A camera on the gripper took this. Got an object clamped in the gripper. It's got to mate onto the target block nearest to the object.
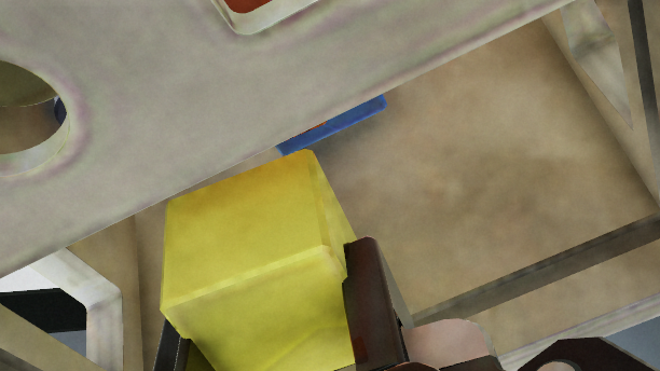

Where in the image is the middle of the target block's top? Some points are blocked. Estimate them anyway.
(312, 97)
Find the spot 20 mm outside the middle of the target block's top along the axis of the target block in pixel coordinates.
(329, 159)
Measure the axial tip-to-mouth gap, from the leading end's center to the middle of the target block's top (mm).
36.1
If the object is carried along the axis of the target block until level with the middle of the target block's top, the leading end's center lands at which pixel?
(243, 104)
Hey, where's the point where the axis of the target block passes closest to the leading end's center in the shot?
(345, 216)
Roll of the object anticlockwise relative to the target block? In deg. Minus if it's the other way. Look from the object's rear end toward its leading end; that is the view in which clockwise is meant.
-4
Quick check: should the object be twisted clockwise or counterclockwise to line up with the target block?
counterclockwise
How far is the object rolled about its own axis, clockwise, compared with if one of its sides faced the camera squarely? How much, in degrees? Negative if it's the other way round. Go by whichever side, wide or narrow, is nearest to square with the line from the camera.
-19
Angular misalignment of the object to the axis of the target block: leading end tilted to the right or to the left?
right
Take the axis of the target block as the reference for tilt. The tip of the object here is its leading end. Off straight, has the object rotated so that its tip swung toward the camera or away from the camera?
Away from the camera
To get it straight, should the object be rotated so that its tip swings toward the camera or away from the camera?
Toward the camera
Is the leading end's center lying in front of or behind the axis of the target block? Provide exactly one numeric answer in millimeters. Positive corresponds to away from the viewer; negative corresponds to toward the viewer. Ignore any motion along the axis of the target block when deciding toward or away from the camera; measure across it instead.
-2.8
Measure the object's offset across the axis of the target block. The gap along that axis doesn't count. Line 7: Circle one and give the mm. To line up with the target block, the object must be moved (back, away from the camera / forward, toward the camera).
Back, away from the camera, 2.8 mm
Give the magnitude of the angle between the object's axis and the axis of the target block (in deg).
11
